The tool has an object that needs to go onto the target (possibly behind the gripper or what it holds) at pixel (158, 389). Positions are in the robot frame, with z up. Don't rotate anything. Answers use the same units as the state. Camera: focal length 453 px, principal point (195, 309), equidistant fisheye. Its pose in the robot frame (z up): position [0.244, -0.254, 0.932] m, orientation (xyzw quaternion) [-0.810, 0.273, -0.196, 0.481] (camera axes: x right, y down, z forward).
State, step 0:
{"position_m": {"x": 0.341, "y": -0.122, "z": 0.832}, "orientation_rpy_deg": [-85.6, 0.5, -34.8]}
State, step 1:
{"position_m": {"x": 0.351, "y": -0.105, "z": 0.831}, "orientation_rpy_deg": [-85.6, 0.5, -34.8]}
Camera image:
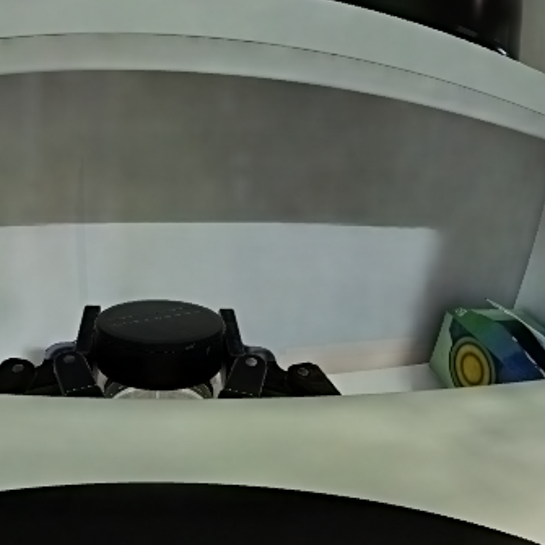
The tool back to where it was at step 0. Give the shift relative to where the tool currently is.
{"x": -0.010, "y": -0.017, "z": 0.001}
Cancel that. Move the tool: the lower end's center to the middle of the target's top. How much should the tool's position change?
{"x": -0.008, "y": -0.011, "z": -0.005}
